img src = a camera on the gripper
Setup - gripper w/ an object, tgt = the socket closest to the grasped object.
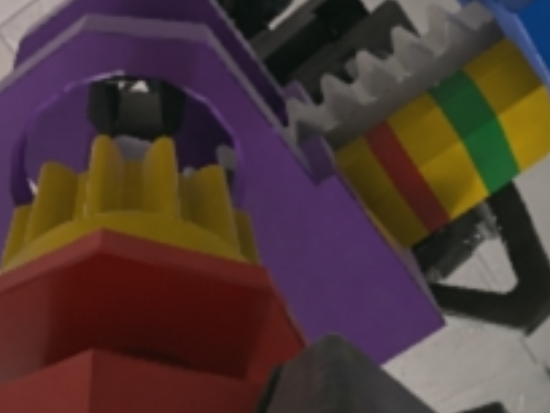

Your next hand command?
Twist the object 23 degrees counterclockwise, as seen from its tail end. Then push it straight in.
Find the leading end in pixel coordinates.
(133,153)
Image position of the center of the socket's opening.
(136,105)
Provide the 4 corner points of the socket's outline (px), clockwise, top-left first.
(108,84), (158,80), (163,126), (114,130)
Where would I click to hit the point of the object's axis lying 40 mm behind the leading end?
(130,336)
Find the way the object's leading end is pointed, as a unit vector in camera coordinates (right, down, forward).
[-0.06, -0.37, 0.93]
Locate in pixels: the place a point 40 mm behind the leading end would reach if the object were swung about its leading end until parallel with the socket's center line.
(116,325)
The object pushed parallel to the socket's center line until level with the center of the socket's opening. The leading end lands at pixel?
(138,108)
